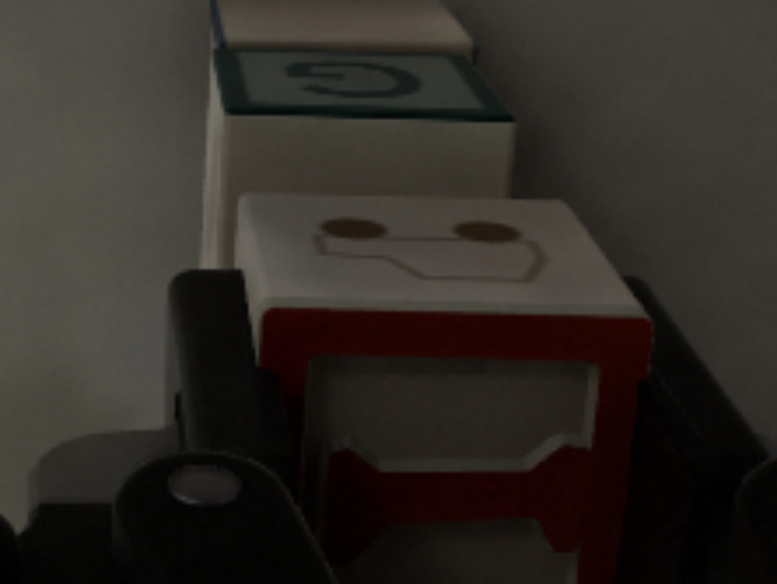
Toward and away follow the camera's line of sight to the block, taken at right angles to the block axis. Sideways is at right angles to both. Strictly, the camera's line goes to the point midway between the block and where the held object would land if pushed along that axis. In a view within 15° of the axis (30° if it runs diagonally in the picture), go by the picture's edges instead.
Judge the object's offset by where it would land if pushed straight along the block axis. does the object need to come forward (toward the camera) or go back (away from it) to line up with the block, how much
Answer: forward, 1.7 mm
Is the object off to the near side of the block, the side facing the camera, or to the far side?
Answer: far
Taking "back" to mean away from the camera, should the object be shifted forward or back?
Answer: forward
